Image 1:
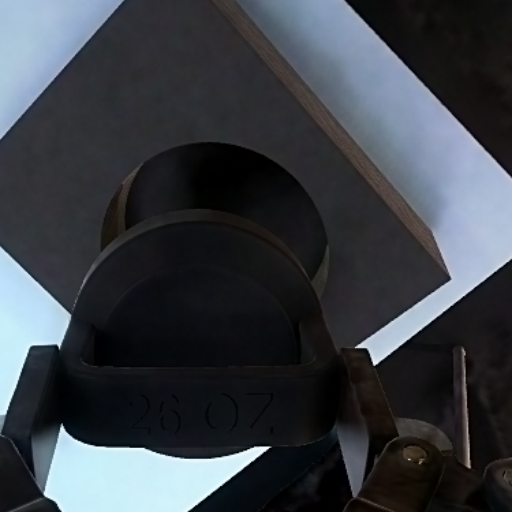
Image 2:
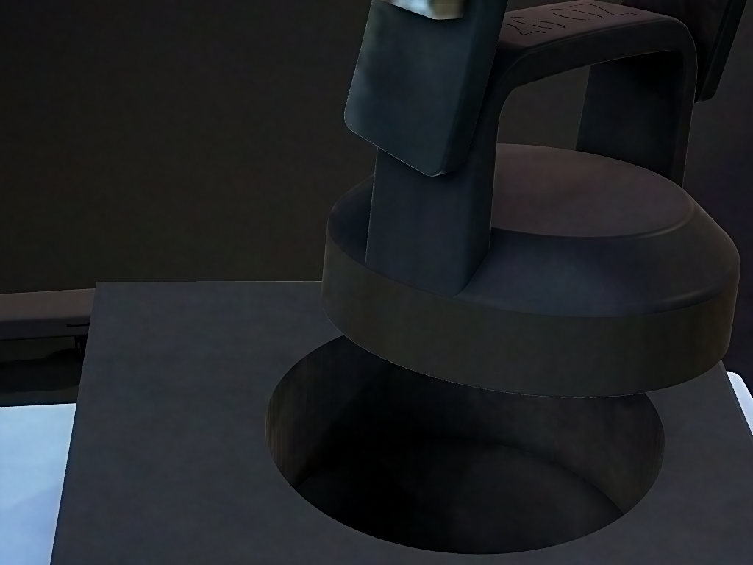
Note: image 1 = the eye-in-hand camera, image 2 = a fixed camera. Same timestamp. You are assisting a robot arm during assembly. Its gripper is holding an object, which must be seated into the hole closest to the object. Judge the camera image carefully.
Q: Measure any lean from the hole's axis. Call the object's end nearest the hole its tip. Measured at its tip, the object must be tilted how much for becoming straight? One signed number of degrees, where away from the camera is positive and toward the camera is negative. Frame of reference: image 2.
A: +10.9°

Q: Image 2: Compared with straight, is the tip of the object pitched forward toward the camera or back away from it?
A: The tip is pitched forward toward the camera.

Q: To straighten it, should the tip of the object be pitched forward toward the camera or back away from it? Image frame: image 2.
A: The tip should be pitched back away from the camera.

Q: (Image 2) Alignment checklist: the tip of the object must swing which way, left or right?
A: right

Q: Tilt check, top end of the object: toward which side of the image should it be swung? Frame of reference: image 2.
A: Left

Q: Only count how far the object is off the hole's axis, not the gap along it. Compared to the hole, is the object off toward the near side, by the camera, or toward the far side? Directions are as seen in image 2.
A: Toward the near side, 6.7 mm.

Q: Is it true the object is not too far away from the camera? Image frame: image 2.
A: Yes

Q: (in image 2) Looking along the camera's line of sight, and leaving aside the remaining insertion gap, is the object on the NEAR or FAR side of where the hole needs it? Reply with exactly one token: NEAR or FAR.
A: NEAR

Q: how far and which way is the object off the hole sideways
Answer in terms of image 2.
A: 9.7 mm right
